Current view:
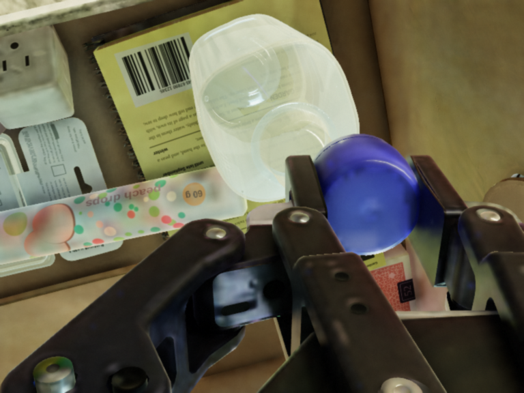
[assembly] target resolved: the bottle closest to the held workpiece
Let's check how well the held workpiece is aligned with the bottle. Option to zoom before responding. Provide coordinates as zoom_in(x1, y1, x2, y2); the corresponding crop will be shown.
zoom_in(280, 60, 460, 240)
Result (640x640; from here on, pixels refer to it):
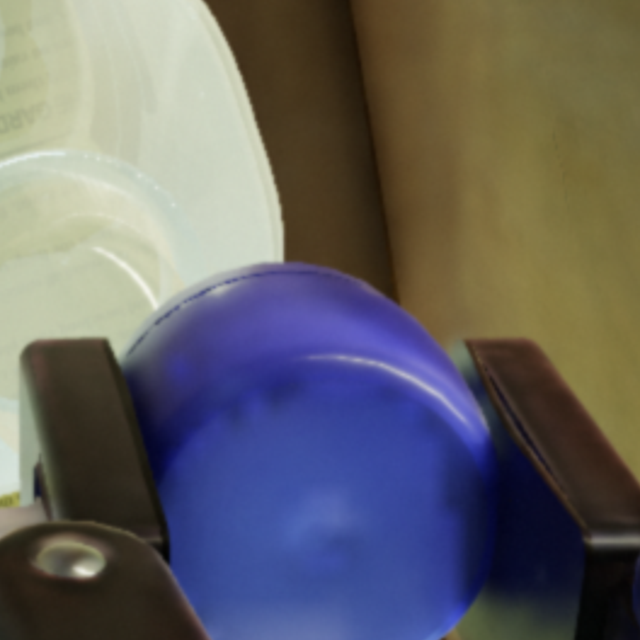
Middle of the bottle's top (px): [91, 363]
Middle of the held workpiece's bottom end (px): [266, 419]
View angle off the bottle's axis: 22°
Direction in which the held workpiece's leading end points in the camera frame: [-0.03, -0.43, 0.90]
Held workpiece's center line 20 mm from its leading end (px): [312, 526]
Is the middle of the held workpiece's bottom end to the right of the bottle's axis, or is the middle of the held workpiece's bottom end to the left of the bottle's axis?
Right
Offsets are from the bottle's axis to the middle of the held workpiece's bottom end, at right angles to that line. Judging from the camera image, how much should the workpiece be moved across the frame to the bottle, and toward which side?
9 mm toward the left
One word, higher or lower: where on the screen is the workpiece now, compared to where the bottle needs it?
higher
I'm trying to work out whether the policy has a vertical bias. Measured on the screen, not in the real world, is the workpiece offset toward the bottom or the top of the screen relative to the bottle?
Top
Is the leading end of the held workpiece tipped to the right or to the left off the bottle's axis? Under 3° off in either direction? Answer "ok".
Right
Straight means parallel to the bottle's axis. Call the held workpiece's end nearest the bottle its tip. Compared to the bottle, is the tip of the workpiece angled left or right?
Right.
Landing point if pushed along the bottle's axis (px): [182, 318]
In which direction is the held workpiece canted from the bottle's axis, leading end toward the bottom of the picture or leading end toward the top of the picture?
Up
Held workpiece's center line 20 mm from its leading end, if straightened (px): [342, 511]
